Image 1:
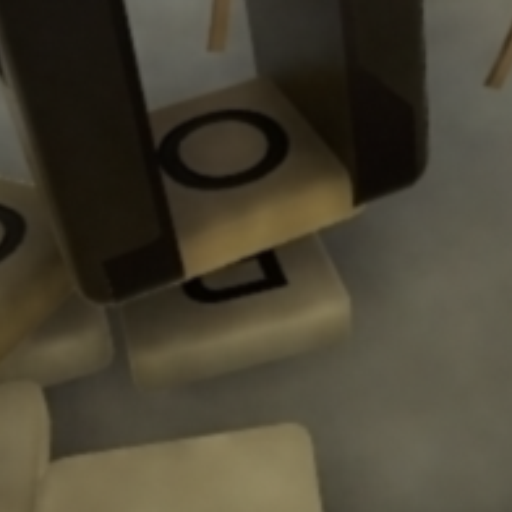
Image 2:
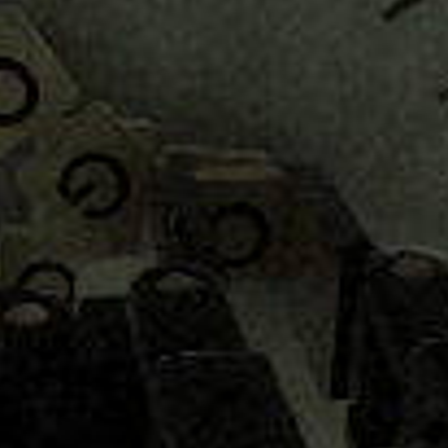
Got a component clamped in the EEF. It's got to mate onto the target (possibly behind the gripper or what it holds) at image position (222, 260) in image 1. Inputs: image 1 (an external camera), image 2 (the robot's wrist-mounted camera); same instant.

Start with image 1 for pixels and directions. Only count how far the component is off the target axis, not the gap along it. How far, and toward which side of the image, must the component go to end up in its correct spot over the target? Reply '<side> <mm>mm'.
left 1mm

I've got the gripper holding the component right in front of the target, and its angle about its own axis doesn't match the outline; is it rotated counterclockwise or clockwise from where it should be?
It's rotated 8° counterclockwise from where it should be.

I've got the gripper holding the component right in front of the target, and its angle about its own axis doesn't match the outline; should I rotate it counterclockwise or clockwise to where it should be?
Rotate it 8° clockwise.

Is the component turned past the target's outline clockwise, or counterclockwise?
counterclockwise

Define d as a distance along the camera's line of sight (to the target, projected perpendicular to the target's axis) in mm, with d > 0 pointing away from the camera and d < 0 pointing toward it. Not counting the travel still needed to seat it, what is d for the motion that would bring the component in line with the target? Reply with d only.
-1

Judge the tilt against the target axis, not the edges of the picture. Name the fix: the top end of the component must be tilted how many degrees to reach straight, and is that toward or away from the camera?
4 degrees away from the camera

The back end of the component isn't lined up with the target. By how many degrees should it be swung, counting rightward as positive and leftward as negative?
+4°

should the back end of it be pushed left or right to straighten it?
right

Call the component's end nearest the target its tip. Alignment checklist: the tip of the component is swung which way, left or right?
right
